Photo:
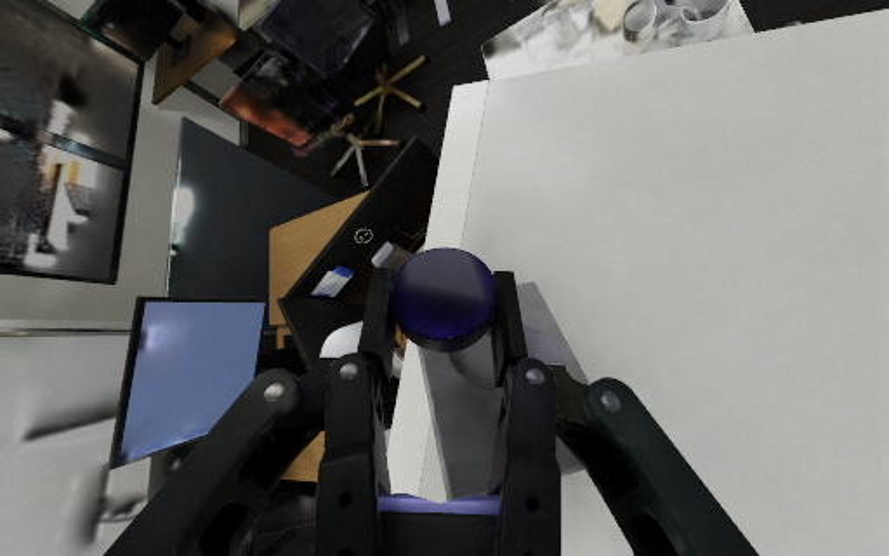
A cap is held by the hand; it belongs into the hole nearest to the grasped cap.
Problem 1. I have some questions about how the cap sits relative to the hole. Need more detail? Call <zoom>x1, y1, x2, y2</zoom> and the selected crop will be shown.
<zoom>290, 160, 630, 500</zoom>
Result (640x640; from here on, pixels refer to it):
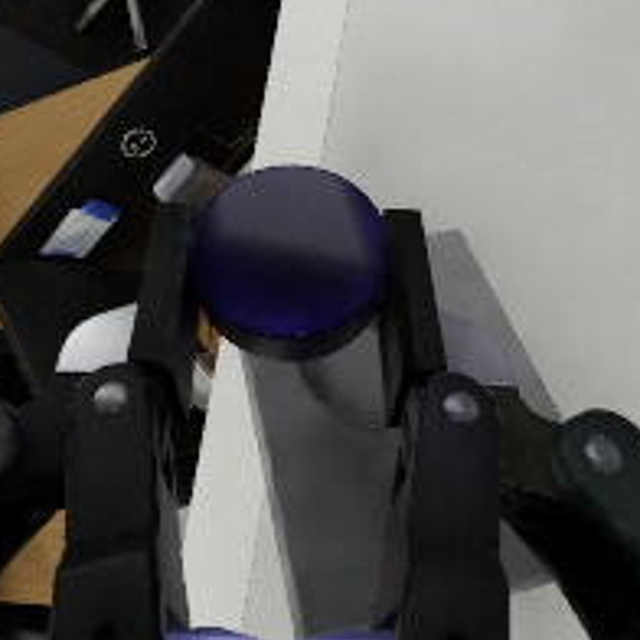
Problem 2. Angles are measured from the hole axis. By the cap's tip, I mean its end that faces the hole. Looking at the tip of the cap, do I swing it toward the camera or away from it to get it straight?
Toward
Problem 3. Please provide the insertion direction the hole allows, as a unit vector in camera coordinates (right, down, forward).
[-0.04, 0.64, 0.76]
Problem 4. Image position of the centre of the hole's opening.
(374, 349)
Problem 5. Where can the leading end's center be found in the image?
(289, 274)
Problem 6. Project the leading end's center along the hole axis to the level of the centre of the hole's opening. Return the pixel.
(284, 345)
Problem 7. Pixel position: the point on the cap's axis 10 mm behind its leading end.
(289, 254)
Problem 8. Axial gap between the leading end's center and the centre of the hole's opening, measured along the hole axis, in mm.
33.2 mm
